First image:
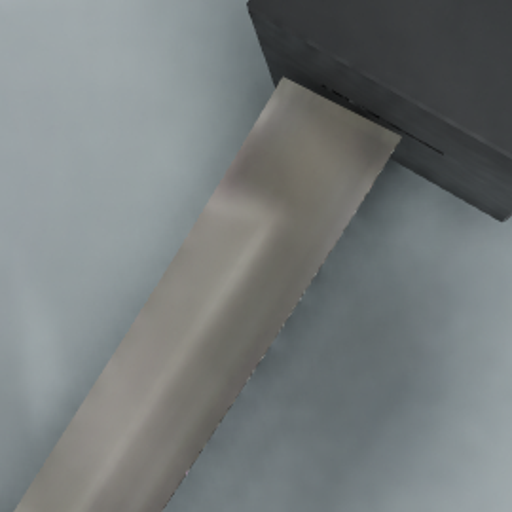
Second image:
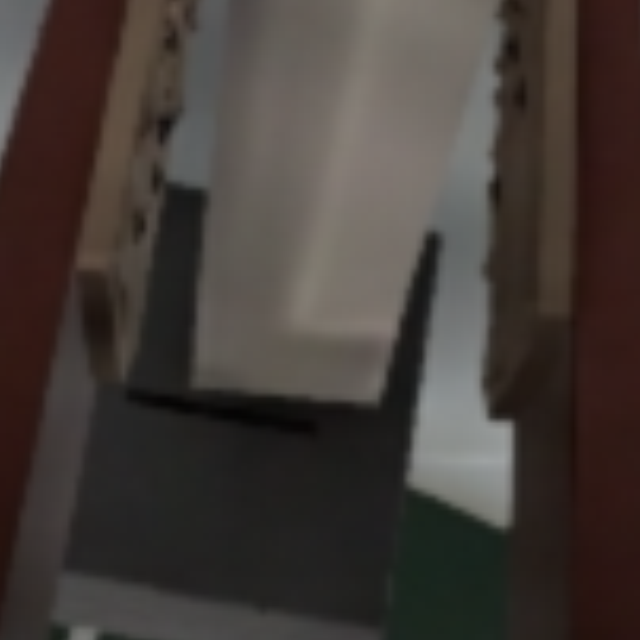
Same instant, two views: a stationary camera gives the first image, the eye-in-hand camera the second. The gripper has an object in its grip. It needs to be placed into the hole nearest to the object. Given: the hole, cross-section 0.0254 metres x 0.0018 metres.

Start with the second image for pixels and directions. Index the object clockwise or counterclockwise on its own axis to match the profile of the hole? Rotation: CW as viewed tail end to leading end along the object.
clockwise
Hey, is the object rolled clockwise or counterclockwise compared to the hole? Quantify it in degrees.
counterclockwise, 4 deg
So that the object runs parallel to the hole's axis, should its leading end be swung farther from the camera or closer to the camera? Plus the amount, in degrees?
farther, 2 deg
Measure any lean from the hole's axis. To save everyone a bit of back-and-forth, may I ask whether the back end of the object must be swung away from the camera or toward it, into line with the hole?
Toward
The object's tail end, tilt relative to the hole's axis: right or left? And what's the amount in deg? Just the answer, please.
right, 1 deg
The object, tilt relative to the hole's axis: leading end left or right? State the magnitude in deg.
left, 1 deg
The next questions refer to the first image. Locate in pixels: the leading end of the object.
(343, 104)
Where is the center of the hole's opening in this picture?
(382, 119)
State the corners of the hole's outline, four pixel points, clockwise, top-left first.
(320, 83), (444, 153), (443, 155), (321, 86)
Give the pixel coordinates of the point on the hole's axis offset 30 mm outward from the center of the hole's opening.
(296, 263)
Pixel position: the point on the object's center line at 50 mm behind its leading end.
(202, 338)
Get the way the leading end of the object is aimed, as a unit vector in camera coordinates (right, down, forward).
[0.51, -0.86, 0.03]
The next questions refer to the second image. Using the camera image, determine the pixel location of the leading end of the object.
(286, 392)
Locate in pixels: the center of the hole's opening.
(220, 412)
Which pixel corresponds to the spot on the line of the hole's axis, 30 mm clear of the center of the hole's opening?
(220, 333)
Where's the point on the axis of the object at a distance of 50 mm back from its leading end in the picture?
(307, 233)
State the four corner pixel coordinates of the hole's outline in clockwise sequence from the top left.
(128, 388), (317, 422), (314, 436), (124, 402)
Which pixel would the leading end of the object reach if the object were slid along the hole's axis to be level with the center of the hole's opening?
(286, 393)
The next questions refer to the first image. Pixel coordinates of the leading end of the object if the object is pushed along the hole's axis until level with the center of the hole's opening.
(344, 102)
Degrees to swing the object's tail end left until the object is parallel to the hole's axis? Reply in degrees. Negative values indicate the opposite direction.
0
